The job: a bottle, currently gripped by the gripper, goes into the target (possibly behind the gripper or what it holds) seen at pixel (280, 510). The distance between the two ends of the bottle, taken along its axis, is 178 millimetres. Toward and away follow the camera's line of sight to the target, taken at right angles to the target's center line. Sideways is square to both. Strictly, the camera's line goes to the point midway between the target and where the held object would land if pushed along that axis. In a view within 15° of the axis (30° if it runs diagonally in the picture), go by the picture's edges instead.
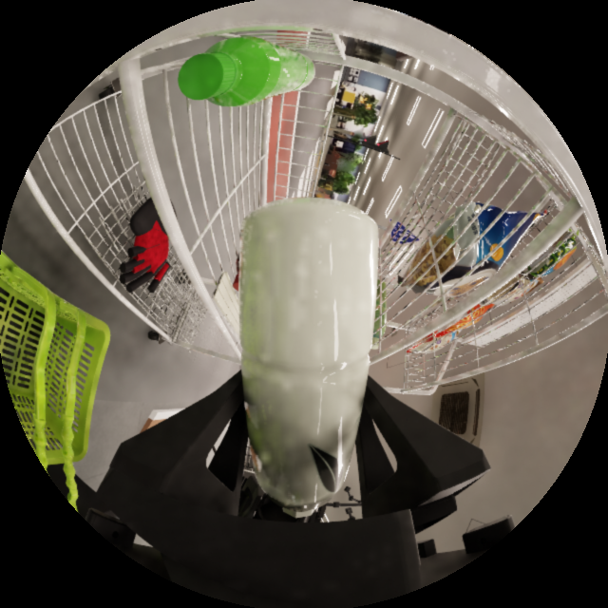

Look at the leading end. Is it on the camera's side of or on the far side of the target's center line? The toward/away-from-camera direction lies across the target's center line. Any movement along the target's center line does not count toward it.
Far side
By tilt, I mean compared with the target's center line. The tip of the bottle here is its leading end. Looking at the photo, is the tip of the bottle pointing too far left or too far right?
It's pointing too far right.
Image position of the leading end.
[299, 503]
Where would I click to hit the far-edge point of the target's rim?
[288, 497]
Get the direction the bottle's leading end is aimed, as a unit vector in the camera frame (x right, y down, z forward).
[-0.03, 0.99, 0.13]
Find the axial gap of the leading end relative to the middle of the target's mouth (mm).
5.6
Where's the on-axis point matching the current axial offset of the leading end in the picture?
[282, 507]
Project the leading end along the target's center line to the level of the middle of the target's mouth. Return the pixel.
[297, 506]
